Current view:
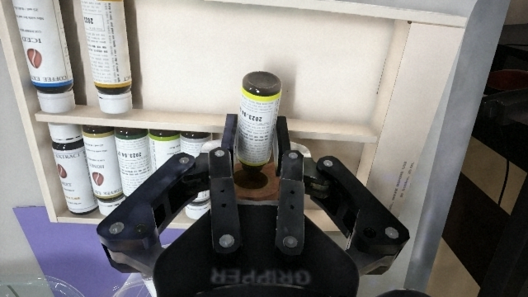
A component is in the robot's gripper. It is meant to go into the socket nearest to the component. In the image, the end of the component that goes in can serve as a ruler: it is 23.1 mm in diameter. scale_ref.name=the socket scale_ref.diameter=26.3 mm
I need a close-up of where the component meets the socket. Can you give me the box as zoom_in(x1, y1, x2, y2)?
zoom_in(200, 40, 380, 220)
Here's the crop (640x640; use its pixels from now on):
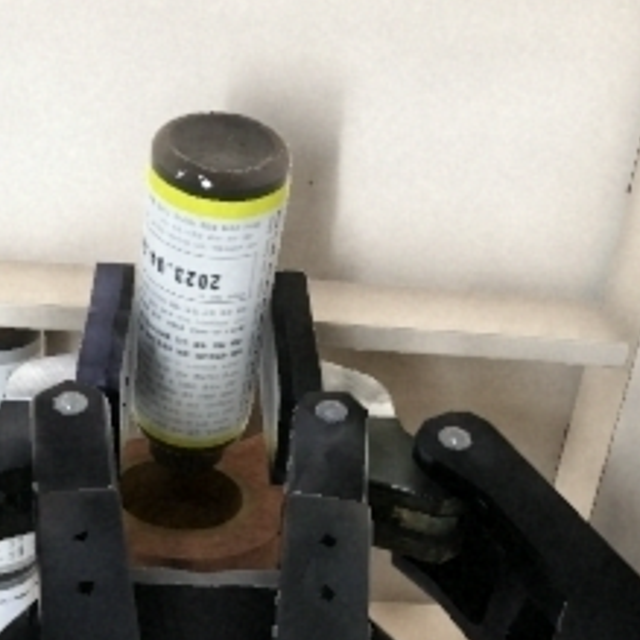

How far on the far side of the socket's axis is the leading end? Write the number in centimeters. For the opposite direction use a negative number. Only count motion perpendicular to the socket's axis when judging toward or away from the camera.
+0.5

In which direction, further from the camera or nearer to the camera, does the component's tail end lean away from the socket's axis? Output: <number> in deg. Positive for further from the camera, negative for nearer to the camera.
-15

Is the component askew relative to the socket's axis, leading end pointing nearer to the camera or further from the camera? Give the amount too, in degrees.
further, 15 degrees

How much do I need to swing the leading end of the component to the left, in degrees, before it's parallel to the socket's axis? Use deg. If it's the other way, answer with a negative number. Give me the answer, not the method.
0

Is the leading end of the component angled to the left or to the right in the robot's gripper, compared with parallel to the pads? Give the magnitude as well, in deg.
left, 2 degrees

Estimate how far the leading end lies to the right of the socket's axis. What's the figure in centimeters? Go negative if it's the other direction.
0.0

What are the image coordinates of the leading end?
(186, 444)

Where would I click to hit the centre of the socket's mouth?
(179, 492)

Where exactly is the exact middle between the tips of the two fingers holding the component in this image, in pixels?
(199, 308)

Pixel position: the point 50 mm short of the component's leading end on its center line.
(210, 242)

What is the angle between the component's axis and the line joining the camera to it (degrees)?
45 degrees

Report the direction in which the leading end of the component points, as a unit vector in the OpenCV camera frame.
[-0.11, 0.74, 0.67]

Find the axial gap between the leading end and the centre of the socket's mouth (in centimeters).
0.8 cm

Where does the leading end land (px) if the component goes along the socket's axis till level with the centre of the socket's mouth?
(182, 479)

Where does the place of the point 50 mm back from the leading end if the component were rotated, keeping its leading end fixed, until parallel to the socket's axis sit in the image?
(216, 209)
